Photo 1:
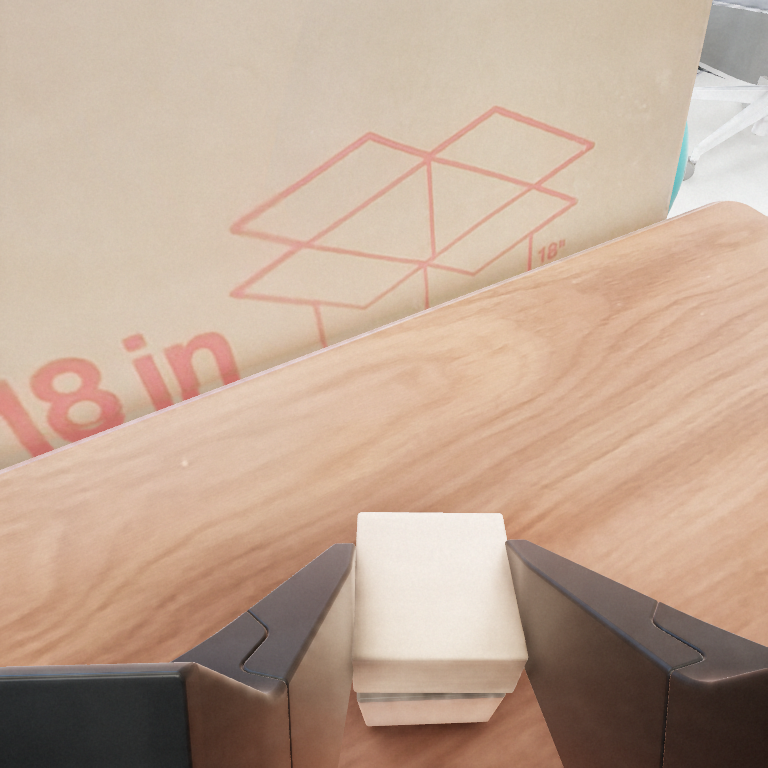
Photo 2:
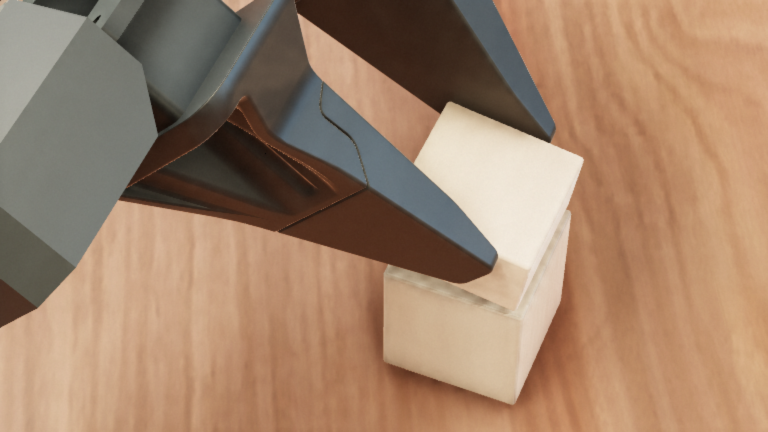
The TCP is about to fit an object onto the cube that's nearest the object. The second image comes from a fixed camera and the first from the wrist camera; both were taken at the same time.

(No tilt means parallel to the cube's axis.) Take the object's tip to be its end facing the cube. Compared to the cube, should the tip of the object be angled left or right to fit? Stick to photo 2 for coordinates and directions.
Right.
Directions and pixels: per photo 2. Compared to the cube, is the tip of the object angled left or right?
Left.
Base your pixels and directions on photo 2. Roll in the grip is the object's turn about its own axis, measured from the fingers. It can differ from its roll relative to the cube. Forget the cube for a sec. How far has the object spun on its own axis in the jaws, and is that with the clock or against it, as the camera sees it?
2 degrees with the clock
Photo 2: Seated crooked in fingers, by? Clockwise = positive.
+2°
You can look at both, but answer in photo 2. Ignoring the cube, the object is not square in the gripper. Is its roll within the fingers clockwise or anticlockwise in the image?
Clockwise
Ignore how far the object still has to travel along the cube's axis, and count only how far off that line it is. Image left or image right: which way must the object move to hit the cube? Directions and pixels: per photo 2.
Image right
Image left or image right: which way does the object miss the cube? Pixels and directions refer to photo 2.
Image left
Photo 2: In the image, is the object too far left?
Yes
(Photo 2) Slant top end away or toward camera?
away
